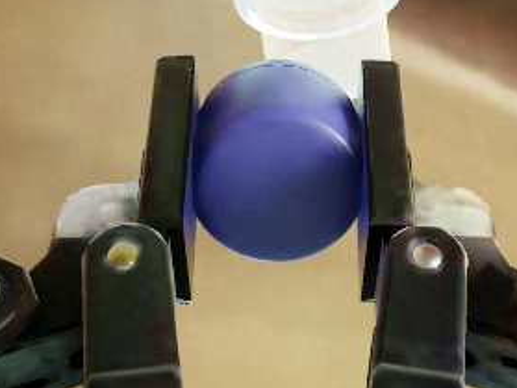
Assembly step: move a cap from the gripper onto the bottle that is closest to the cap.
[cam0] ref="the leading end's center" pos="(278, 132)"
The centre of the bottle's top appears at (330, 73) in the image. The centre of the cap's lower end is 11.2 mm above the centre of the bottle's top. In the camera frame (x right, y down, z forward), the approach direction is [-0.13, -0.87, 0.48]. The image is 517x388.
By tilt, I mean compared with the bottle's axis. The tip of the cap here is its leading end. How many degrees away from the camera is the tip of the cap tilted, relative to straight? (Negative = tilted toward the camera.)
37.4°

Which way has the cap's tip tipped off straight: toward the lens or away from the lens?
Away from the lens, by 37.4°.

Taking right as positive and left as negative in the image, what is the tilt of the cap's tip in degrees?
1.8°

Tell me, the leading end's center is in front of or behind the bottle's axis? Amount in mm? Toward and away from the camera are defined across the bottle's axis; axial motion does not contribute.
In front, 0.7 mm
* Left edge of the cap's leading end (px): (197, 141)
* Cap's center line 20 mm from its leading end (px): (277, 185)
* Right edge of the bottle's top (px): (392, 66)
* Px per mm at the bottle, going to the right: 5.4
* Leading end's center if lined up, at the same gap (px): (338, 126)
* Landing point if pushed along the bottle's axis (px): (272, 78)
